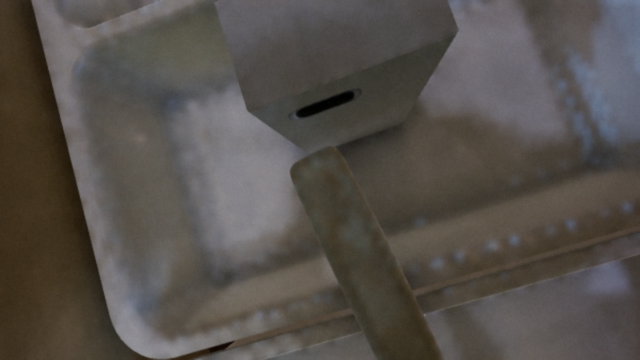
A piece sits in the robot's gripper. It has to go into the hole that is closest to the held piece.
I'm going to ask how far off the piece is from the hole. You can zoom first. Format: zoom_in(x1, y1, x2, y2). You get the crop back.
zoom_in(130, 10, 440, 320)
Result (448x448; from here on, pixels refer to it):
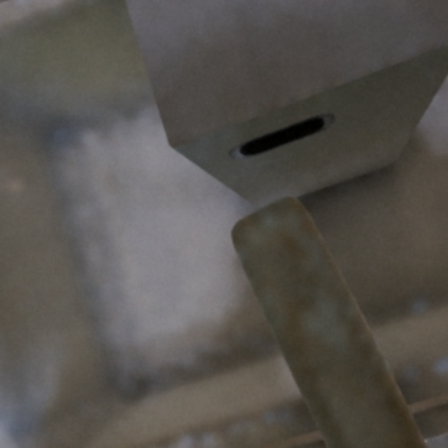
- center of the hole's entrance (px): [281, 137]
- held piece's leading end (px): [261, 209]
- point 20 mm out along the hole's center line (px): [314, 236]
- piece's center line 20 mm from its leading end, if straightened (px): [295, 316]
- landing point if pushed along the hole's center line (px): [240, 143]
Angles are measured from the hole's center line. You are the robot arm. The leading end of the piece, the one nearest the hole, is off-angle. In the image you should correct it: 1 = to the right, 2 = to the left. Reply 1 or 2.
1
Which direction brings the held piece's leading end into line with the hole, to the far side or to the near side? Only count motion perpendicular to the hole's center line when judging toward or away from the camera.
far side
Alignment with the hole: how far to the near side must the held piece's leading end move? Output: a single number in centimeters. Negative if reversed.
-0.44
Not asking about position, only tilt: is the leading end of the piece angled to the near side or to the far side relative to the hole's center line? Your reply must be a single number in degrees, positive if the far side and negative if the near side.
8
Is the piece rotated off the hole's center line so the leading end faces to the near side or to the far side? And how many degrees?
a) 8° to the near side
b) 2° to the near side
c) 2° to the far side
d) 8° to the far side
d
